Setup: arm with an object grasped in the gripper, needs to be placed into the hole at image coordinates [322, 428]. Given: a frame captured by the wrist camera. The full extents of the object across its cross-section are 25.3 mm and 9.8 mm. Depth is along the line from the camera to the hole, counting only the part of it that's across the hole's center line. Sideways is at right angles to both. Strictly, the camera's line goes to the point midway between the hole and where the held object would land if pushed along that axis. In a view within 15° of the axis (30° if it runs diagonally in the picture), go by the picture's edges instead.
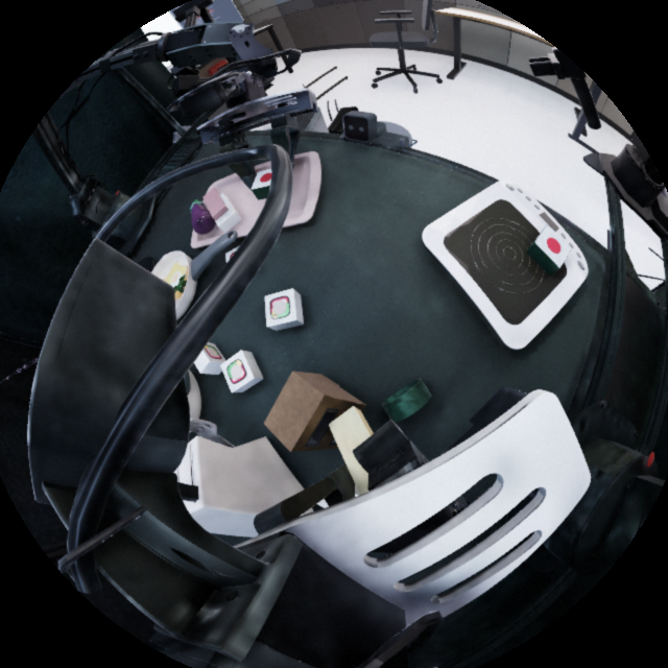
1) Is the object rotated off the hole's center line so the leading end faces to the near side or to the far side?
far side
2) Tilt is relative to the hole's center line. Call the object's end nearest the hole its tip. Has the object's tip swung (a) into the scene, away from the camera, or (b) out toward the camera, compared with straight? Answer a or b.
a
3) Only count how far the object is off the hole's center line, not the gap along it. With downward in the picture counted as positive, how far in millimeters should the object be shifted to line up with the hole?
+18 mm
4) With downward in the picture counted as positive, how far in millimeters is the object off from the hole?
-18 mm
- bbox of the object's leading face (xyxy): [328, 405, 360, 427]
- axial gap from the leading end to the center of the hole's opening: 8 mm
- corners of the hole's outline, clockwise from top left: [326, 411], [336, 413], [318, 443], [307, 443]
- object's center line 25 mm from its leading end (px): [357, 442]
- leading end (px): [344, 416]
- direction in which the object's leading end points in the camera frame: [-0.34, -0.54, 0.77]
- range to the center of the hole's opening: 19.8 cm
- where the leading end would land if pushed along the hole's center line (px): [336, 411]
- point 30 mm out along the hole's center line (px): [350, 451]
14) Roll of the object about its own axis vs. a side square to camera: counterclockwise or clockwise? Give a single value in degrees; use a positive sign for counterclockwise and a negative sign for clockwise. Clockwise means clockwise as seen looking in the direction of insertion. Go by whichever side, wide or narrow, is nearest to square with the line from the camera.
20
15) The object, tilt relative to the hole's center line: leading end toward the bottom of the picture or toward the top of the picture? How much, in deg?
up, 23°
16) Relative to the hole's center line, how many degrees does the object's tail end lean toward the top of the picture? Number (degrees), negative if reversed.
-23
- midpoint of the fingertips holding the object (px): [362, 455]
